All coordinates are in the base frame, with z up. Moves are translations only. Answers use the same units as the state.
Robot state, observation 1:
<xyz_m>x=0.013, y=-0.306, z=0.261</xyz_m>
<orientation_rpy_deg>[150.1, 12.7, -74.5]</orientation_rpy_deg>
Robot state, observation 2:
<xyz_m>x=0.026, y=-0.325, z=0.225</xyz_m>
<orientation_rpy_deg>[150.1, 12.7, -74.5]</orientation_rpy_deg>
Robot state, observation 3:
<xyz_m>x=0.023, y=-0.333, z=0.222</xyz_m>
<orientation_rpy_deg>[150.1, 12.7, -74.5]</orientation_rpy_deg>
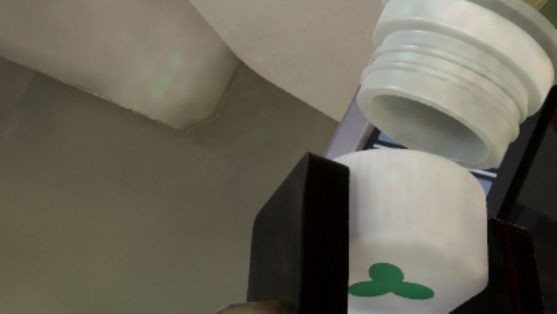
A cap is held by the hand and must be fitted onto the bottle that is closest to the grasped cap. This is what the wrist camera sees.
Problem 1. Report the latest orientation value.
[150.1, 12.7, -74.5]

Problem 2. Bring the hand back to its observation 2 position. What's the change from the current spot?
x=0.003, y=0.008, z=0.003

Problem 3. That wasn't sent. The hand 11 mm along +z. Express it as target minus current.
x=0.000, y=0.000, z=0.011
